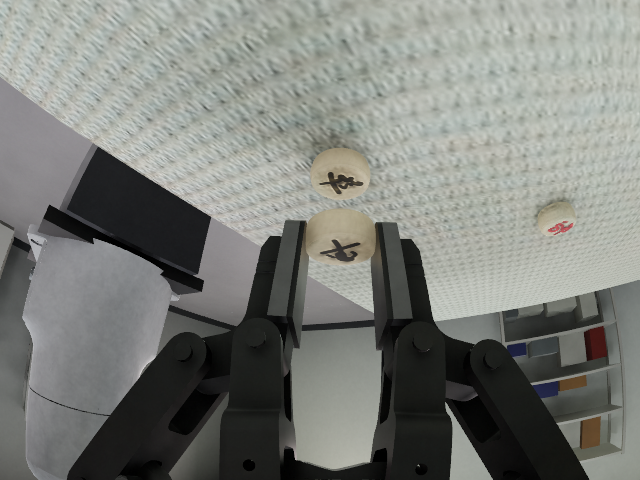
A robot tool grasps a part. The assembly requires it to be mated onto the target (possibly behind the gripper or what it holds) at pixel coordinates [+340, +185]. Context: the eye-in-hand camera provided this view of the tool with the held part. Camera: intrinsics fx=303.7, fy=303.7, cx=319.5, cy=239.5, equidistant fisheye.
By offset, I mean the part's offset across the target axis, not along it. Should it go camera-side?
No.

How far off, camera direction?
6.4 mm too close to the camera.
